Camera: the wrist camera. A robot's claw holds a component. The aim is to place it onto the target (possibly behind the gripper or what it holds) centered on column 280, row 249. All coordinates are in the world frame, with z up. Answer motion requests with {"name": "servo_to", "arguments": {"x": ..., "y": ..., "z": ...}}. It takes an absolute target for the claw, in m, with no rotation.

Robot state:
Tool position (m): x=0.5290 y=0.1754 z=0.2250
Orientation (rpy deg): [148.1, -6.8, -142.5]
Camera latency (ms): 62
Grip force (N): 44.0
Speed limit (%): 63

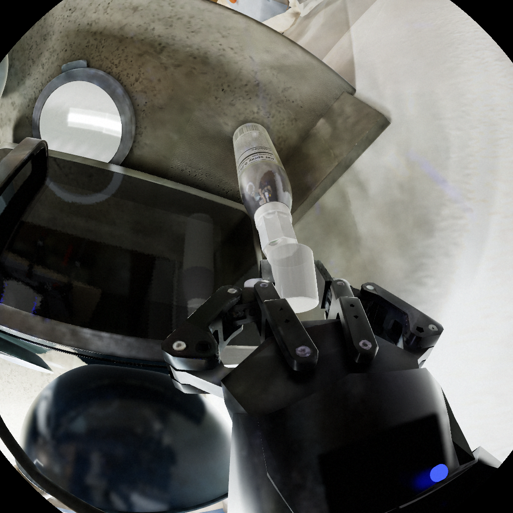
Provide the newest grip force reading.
44.0 N
